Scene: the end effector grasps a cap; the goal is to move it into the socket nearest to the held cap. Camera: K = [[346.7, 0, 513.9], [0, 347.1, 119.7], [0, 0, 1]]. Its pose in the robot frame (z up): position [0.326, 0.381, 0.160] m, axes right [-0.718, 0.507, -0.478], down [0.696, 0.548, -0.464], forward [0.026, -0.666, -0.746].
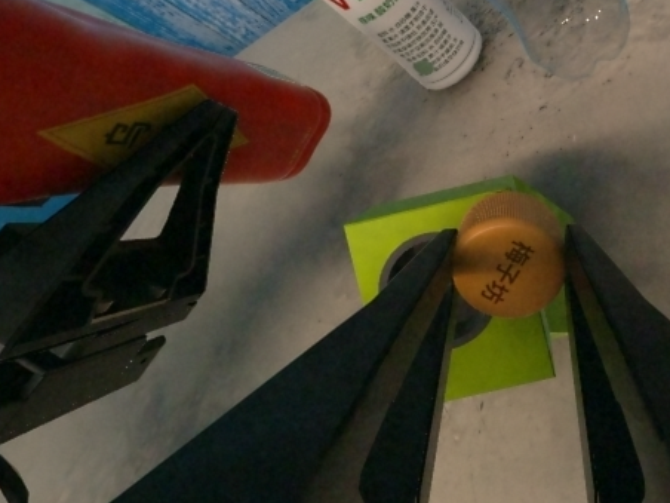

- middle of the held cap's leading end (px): x=510, y=238
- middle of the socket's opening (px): x=438, y=291
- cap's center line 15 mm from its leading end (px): x=508, y=272
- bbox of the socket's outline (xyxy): [386, 240, 489, 342]
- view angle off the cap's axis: 33 degrees
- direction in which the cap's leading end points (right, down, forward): [0.02, -0.25, 0.97]
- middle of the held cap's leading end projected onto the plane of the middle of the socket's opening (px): x=510, y=229
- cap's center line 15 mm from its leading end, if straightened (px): x=508, y=260

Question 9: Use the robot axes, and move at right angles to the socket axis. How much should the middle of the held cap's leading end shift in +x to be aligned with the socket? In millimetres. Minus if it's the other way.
+31

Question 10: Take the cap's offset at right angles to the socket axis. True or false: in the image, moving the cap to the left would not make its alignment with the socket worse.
True

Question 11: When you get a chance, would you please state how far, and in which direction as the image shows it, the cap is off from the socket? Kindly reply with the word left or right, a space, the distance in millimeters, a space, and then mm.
right 16 mm

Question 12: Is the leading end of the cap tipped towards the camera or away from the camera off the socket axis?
towards

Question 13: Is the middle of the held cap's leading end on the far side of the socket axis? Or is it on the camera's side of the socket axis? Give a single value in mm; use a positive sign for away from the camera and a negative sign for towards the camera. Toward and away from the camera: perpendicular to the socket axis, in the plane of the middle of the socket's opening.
-26

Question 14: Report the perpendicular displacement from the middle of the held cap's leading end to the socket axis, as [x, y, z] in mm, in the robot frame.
[30.5, -1.3, 1.2]

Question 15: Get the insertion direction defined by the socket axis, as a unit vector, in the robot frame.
[0.00, -0.67, -0.74]
